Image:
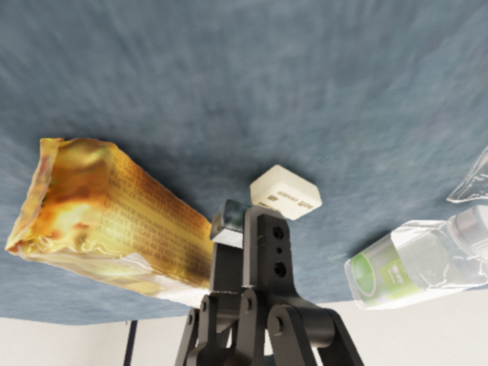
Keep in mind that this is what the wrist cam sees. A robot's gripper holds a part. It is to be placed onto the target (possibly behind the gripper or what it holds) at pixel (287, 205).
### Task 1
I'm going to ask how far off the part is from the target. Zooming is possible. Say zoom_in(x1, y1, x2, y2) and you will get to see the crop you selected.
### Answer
zoom_in(110, 80, 370, 340)
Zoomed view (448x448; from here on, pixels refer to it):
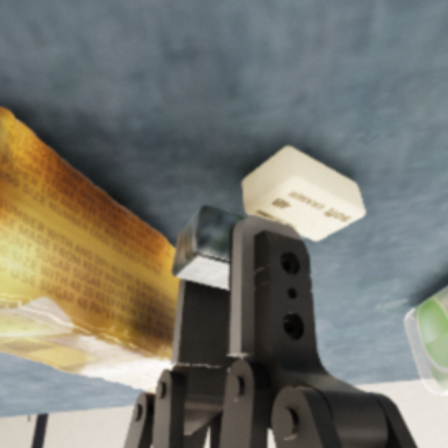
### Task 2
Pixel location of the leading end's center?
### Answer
(238, 232)
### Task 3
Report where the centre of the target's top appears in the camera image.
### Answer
(306, 215)
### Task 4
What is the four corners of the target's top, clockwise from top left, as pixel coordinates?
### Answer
(243, 214), (294, 178), (368, 216), (316, 243)
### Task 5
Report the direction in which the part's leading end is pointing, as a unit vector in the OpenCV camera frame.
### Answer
[0.11, -0.83, 0.55]
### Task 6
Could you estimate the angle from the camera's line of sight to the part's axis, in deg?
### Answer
64.7°
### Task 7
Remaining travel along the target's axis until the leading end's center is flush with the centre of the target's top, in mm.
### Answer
8.3 mm
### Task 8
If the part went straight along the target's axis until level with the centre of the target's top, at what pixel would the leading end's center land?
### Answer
(237, 211)
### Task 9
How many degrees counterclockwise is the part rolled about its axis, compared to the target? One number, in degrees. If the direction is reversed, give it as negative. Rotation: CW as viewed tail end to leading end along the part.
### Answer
+14.9
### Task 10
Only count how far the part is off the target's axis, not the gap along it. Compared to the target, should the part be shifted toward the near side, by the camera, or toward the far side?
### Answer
Toward the far side, 8.1 mm.
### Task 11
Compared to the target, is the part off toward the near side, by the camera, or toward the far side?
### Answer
Toward the near side, 8.1 mm.
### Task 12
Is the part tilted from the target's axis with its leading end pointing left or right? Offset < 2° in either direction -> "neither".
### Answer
Right
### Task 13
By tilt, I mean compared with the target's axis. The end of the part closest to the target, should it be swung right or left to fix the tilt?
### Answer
It should be swung left.
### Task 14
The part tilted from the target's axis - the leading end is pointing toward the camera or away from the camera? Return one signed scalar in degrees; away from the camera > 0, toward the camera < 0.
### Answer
-3.2
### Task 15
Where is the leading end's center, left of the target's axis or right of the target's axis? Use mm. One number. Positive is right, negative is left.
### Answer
-24.7
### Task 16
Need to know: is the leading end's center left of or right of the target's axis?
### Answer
Left
